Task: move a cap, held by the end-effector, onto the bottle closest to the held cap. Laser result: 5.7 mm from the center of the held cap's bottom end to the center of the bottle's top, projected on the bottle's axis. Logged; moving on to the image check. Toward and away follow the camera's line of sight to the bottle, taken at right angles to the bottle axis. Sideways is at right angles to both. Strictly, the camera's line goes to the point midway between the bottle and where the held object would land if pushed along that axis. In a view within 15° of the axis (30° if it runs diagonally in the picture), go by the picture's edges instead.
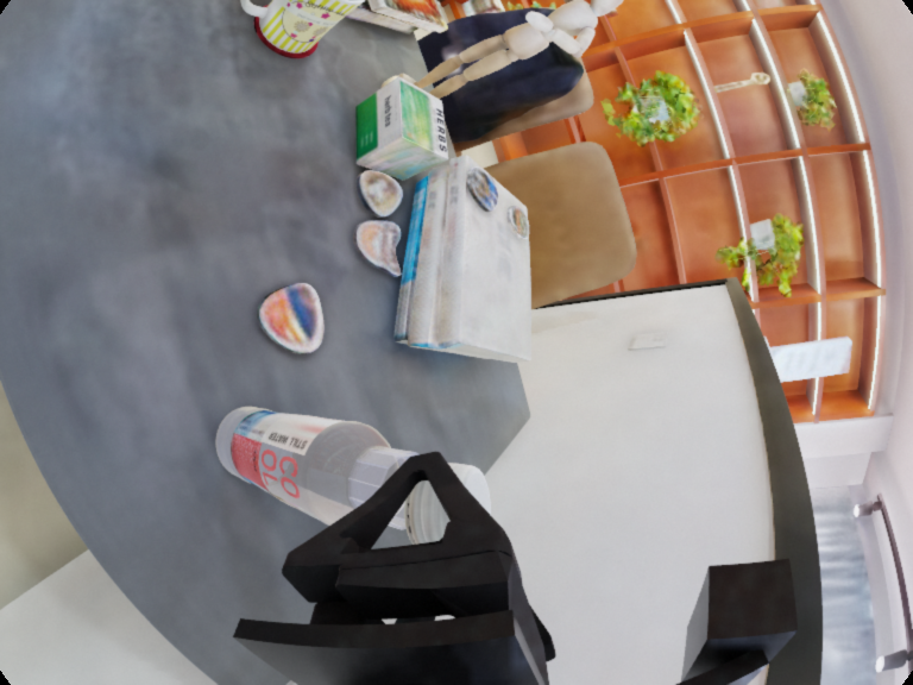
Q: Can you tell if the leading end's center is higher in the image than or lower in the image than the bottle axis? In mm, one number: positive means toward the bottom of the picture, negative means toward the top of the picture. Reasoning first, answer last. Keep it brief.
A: Leading end at x=425, y=509, bottle at x=408, y=491
Gap along the axis ≈ 5.7 mm
Pushed straight on, it lands at x=416, y=507
Its miss has a component of 13.6 px toward the bottom of the picture
Scale that way ≈ 2.17 px/mm
Offset = 13.6 / 2.17 = 6.3 mm
Answer: 6.3

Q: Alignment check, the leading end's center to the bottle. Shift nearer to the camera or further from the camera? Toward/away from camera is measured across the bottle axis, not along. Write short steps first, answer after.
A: Leading end at x=425, y=509, bottle at x=408, y=491
Gap along the axis ≈ 5.7 mm
Pushed straight on, it lands at x=416, y=507
Its miss has a component of 11.6 px further from the camera
Scale that way ≈ 1.51 px/mm
Offset = 11.6 / 1.51 = 7.7 mm
Answer: Nearer

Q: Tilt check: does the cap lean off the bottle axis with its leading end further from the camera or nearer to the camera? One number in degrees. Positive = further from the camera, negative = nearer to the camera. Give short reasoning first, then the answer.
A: If it were straight, the cap would be seen about 50° from end-on
It's seen about 63° from end-on
Its tail end leans 63 - 50 = 13° further from the camera, so its leading end points nearer to the camera
Answer: -13
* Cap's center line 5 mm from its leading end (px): x=435, y=510
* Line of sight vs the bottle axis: 47°
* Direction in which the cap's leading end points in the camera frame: [-0.92, 0.16, 0.36]
